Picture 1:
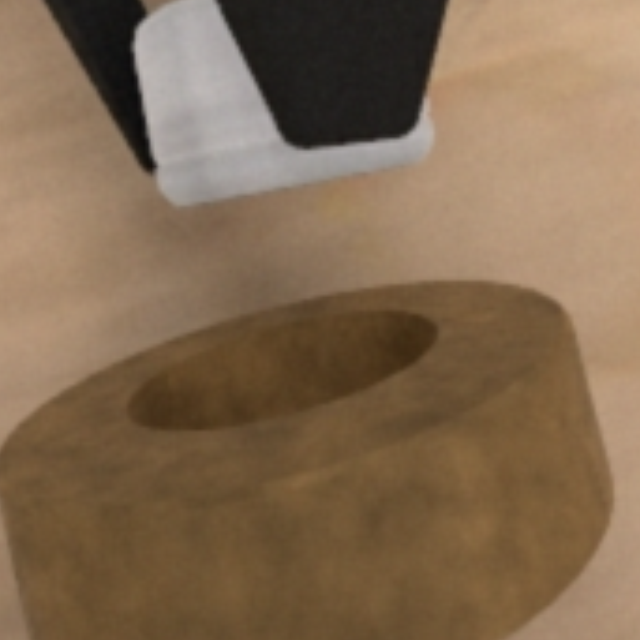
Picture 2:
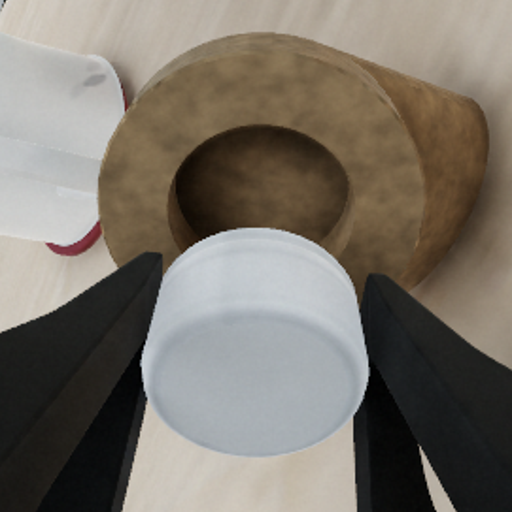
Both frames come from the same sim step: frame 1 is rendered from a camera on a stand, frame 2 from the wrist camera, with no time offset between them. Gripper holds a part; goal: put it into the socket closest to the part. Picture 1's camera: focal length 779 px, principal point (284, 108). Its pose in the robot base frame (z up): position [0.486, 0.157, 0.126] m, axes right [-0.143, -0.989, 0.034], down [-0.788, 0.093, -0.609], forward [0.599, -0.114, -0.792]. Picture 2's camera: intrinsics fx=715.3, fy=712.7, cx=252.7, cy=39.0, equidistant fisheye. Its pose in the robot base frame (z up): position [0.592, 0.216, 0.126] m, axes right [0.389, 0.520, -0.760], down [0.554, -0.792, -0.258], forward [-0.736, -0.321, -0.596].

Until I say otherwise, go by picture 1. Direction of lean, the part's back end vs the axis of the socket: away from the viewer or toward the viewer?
Away
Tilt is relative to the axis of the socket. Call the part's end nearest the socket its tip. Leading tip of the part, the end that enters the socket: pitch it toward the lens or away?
Away
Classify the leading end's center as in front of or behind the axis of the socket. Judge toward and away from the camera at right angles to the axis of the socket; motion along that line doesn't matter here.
Behind
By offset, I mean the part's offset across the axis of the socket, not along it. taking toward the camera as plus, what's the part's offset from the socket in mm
-4 mm
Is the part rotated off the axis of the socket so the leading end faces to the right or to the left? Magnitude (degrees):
Left, 3°
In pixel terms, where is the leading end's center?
(300, 184)
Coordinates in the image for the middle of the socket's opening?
(282, 361)
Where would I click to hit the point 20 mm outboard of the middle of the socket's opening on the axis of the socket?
(239, 184)
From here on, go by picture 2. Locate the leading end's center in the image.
(256, 302)
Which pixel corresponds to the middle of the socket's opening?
(261, 213)
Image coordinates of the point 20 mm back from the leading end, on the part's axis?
(254, 384)
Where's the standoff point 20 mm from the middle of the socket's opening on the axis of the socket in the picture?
(259, 267)
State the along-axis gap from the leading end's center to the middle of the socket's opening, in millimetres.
18 mm
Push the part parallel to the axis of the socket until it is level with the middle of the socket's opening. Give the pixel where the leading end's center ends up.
(258, 251)
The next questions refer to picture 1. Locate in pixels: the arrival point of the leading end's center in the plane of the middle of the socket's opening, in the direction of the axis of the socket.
(337, 336)
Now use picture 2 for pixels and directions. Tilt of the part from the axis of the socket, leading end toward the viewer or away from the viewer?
Toward
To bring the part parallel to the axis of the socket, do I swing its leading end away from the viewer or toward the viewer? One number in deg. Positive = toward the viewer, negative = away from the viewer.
-4
